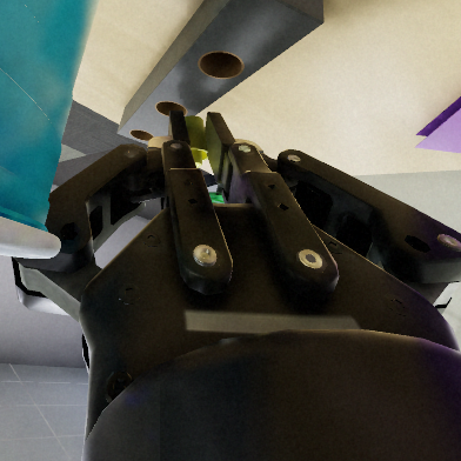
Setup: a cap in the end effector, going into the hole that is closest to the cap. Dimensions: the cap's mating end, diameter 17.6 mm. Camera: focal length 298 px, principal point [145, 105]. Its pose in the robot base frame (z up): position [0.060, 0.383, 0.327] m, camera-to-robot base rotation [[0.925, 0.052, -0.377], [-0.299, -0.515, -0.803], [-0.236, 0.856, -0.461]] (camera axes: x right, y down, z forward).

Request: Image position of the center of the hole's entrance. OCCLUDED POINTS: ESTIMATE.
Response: [171, 109]

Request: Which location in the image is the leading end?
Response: [191, 122]

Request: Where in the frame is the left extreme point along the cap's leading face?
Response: [178, 121]

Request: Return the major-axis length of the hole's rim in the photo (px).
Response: 31

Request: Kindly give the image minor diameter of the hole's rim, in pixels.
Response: 14

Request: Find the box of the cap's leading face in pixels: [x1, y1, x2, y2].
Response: [178, 115, 203, 128]

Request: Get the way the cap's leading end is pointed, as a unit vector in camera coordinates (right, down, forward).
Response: [0.03, -0.82, 0.57]

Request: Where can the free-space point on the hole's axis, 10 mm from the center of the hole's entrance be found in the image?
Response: [167, 123]

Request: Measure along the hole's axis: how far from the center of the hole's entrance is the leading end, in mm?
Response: 8.9 mm

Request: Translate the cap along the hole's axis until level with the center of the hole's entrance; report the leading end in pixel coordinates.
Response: [193, 109]

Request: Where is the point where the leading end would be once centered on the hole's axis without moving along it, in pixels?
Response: [168, 122]

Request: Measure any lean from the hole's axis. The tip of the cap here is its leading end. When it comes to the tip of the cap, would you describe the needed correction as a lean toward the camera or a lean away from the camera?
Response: Toward

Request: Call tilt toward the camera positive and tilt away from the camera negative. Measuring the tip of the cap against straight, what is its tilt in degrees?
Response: -7°

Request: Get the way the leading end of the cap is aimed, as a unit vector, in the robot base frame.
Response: [-0.23, -0.05, -0.97]

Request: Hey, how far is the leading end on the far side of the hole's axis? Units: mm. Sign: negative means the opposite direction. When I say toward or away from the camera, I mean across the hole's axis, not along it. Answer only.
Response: -6.3

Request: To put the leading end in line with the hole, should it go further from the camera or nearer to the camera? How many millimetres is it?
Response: 6.3 mm further

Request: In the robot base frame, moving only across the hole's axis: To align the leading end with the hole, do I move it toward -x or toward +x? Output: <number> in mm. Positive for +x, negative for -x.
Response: -14.9

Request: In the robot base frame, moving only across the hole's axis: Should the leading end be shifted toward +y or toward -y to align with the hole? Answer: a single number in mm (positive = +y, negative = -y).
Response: -2.0

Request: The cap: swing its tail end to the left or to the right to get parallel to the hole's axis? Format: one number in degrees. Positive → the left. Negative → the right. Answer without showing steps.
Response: +12

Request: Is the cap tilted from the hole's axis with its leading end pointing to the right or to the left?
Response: Left

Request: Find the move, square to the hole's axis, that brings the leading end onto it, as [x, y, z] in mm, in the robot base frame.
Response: [-14.9, -2.0, 0.0]
